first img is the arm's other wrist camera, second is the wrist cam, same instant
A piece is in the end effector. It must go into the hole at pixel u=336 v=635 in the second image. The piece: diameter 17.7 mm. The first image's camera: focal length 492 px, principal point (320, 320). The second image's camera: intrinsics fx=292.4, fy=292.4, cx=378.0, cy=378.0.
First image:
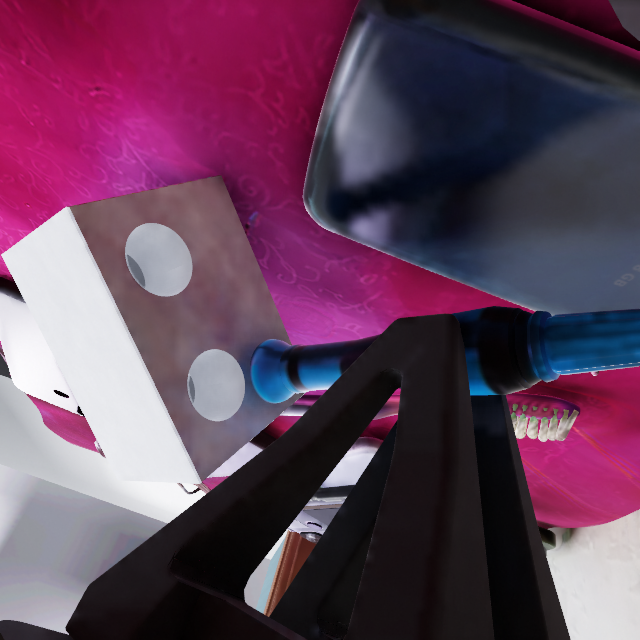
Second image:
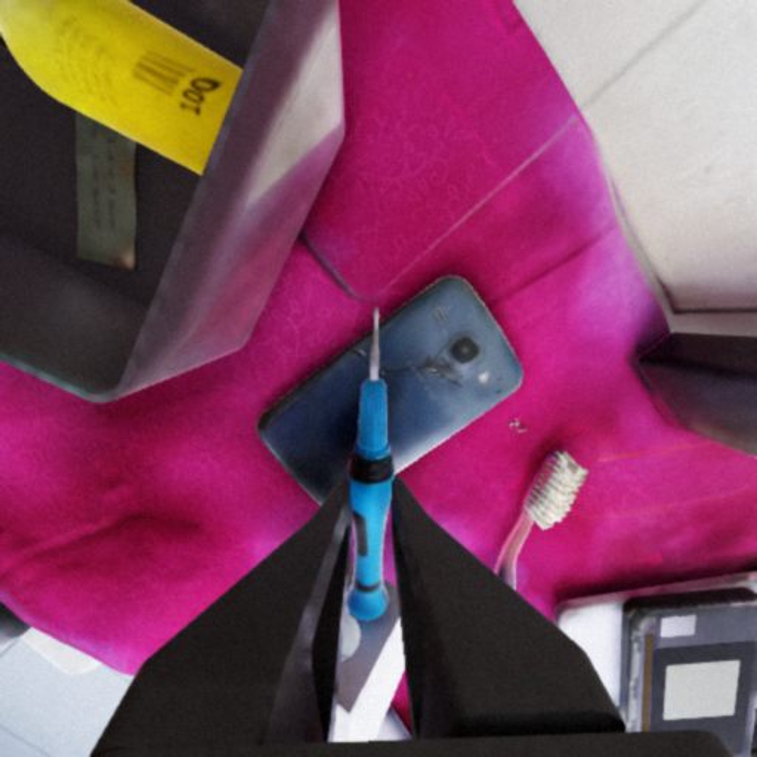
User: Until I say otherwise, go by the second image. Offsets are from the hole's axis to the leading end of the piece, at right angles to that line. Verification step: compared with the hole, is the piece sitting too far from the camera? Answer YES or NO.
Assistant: YES

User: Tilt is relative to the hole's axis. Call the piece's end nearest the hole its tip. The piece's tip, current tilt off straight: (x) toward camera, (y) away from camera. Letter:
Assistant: y

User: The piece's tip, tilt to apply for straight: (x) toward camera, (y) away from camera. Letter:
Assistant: x

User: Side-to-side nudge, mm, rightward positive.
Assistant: -12.3 mm
